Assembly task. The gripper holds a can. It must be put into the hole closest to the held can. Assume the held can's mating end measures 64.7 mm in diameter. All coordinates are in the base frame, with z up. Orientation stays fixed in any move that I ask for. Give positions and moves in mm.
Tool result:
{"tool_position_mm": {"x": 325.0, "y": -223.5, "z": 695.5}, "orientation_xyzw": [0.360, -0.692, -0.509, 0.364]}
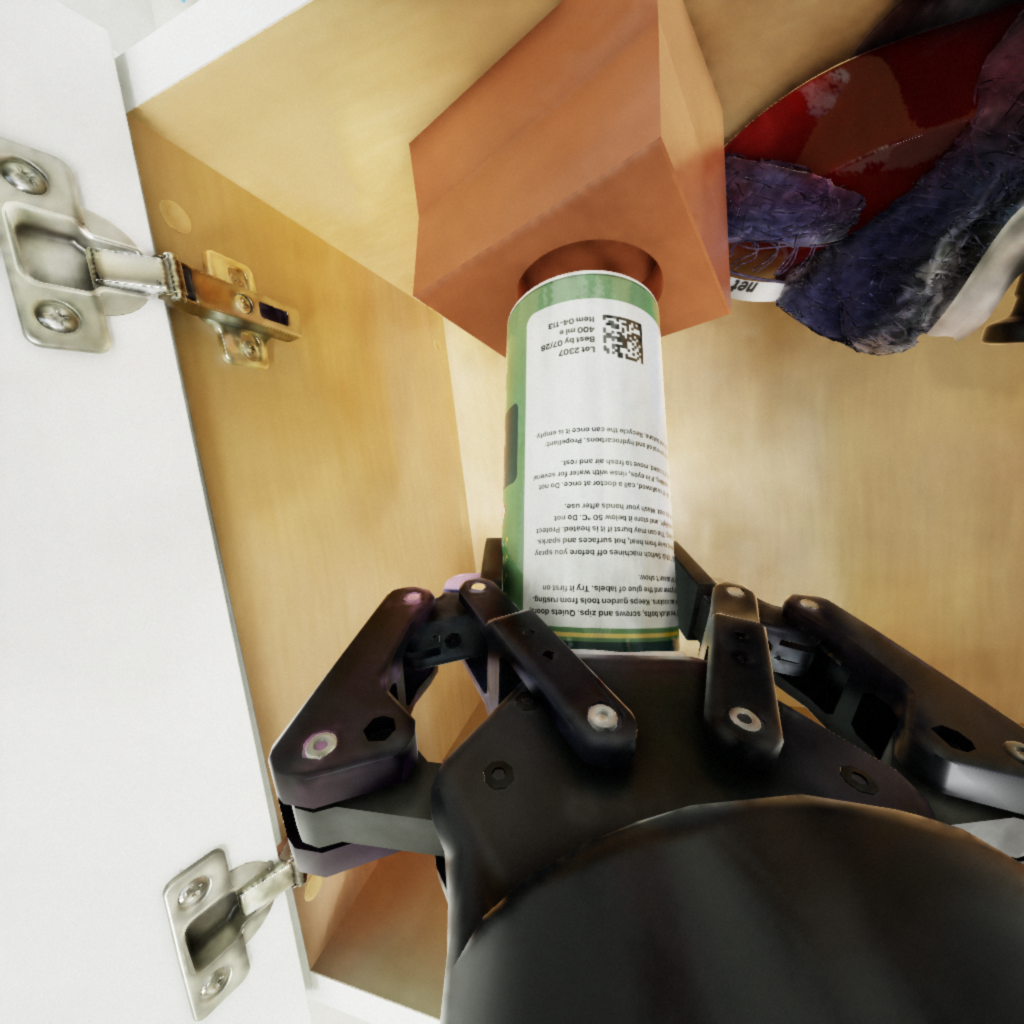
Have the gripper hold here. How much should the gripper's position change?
{"x": 0.0, "y": 0.0, "z": 0.0}
